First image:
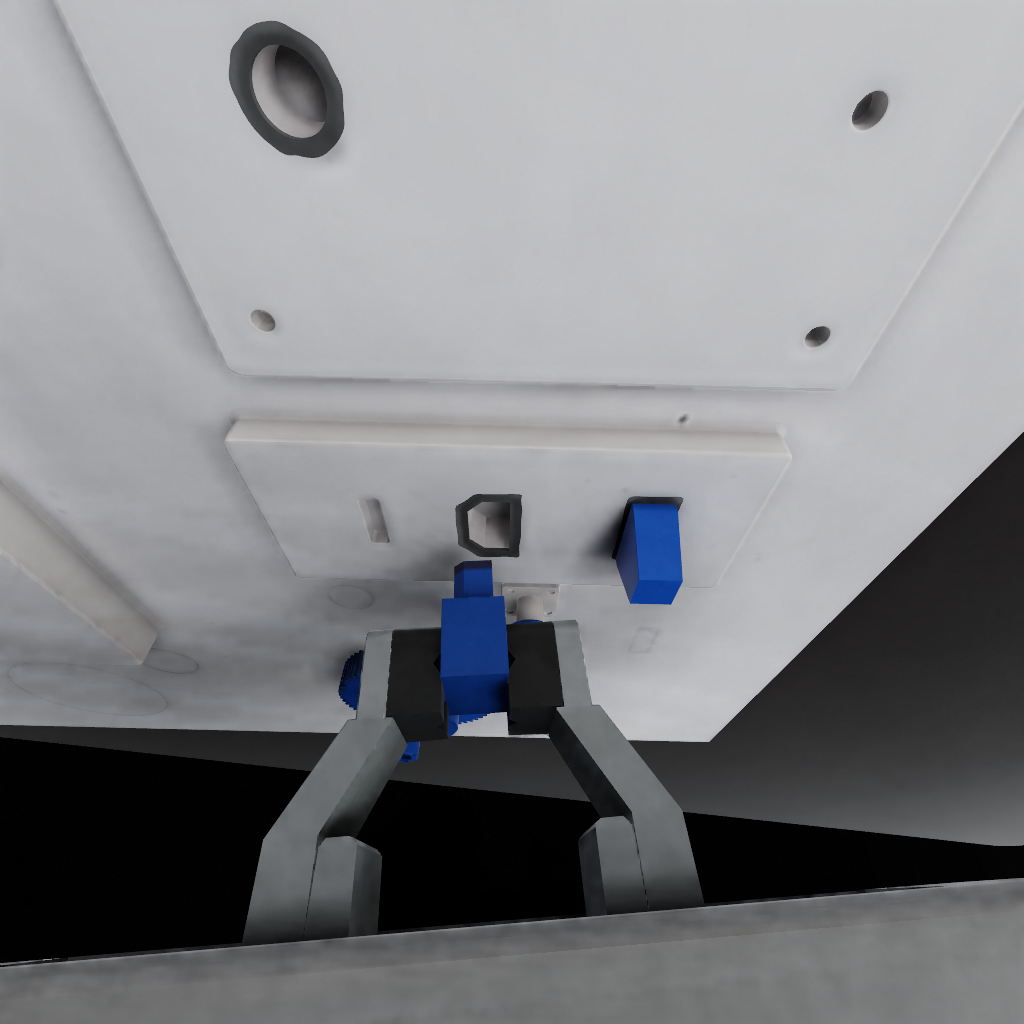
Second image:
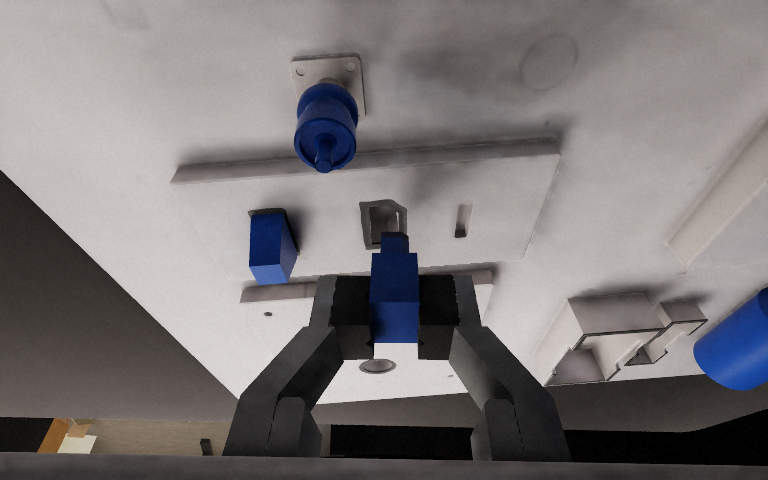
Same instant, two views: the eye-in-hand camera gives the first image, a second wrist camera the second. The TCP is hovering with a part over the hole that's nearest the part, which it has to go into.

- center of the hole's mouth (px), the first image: (489, 527)
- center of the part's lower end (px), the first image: (474, 581)
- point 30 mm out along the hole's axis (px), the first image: (481, 643)
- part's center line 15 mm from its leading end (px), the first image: (475, 643)
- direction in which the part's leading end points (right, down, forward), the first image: [-0.07, -0.77, 0.64]
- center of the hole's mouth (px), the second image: (384, 226)
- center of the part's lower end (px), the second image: (395, 250)
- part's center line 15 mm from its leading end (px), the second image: (395, 289)
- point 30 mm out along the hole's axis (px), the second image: (390, 301)
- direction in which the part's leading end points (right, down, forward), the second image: [0.03, -0.73, 0.68]
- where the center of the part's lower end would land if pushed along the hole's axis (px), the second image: (392, 219)
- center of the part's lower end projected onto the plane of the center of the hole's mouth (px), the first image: (477, 534)
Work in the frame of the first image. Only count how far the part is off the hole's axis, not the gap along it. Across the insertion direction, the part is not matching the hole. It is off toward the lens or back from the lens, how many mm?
Back from the lens, 3.1 mm.
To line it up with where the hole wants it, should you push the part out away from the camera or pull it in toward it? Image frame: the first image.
Pull in
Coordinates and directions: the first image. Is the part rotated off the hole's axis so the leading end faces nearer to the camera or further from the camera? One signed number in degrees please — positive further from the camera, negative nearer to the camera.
-1
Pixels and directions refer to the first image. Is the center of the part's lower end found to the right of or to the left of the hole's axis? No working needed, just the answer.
left
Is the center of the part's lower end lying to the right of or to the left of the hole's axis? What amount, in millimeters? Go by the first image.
2.6 mm left
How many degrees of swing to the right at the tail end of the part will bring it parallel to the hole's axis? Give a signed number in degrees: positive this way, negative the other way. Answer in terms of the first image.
-5
